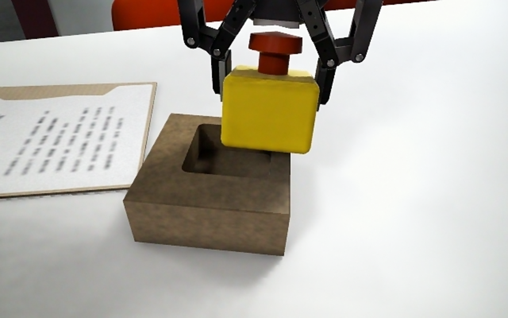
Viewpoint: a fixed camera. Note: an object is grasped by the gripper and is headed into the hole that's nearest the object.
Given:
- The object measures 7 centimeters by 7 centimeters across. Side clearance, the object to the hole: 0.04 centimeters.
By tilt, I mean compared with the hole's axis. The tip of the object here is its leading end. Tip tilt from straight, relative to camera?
16° toward the camera.
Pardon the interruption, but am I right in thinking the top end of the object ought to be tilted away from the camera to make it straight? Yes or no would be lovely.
No
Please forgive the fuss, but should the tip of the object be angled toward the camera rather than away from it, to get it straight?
No
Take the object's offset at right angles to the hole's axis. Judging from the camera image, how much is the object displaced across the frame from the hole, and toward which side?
30 mm toward the right
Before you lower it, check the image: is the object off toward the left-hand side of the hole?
No
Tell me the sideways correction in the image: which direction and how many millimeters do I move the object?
Left, 30 mm
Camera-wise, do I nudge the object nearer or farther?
nearer
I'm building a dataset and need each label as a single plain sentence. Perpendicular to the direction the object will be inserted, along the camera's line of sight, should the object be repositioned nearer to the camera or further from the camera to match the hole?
It should be repositioned nearer to the camera.
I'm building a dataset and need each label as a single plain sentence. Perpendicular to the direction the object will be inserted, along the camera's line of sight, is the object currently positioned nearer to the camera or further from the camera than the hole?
It is positioned further from the camera.
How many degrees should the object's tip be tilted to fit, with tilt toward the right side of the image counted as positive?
2°
